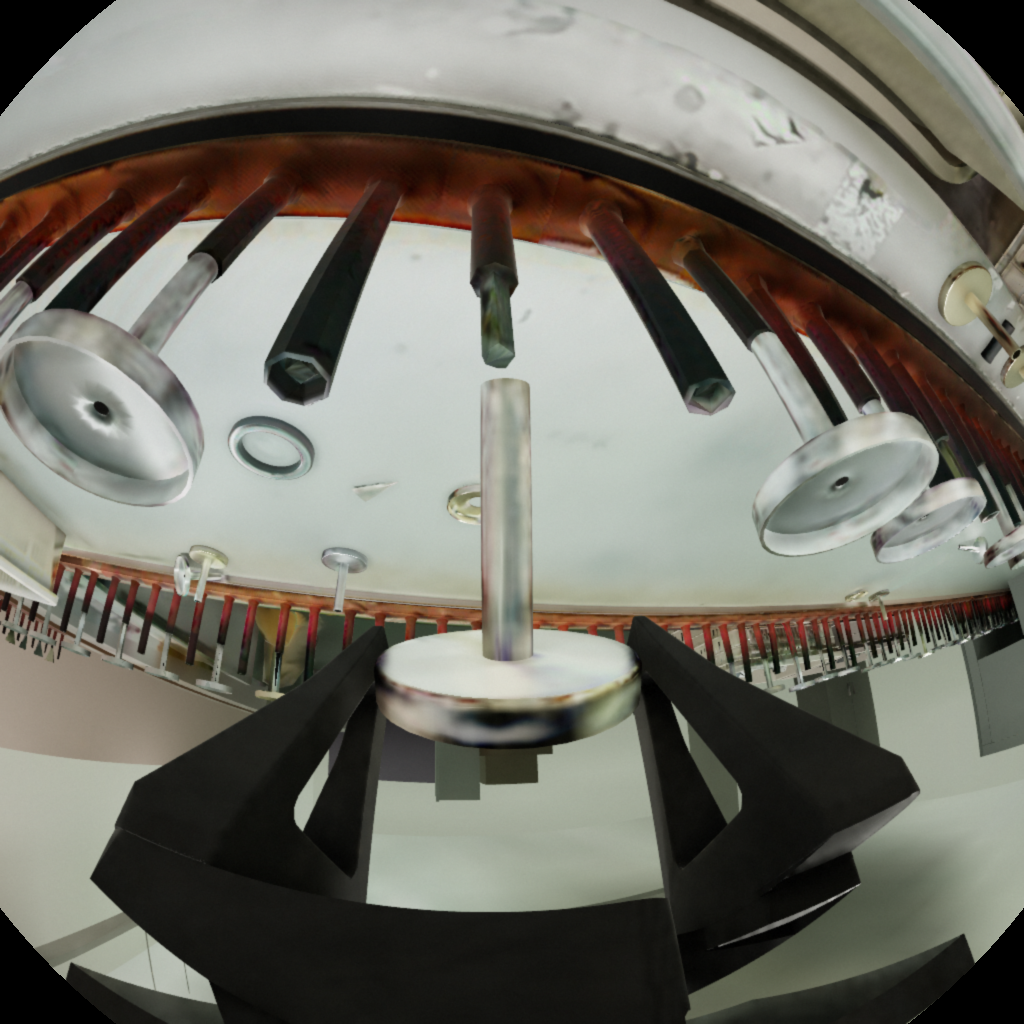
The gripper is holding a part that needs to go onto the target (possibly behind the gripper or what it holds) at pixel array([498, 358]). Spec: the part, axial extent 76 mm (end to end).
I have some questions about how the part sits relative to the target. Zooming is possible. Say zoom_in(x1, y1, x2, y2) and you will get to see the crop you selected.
zoom_in(400, 270, 590, 460)
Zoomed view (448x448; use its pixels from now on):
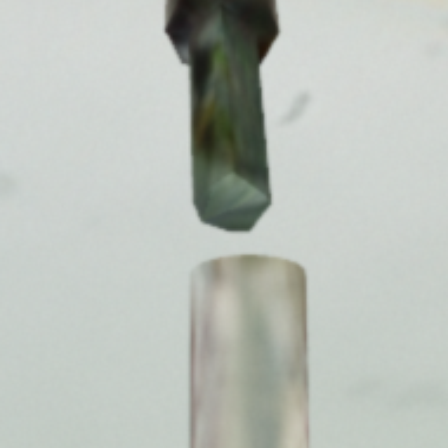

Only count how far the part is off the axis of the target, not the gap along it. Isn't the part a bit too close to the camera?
No

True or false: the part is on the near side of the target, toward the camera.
False

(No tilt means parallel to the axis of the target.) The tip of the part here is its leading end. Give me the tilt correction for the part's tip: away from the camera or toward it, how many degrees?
Away from the camera, 28°

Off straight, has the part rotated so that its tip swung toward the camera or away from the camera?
Toward the camera

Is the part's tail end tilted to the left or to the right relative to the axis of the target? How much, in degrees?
Left, 1°

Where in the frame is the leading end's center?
(247, 274)

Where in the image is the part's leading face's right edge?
(306, 274)

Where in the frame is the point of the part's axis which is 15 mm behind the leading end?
(249, 411)

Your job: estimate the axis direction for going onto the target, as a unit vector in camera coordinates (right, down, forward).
[-0.03, -0.86, 0.51]

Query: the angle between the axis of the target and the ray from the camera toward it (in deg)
39°

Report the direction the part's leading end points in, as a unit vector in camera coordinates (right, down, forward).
[-0.01, -1.00, 0.05]

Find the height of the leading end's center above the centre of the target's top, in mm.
10 mm

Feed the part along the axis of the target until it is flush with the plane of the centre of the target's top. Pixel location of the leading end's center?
(246, 213)
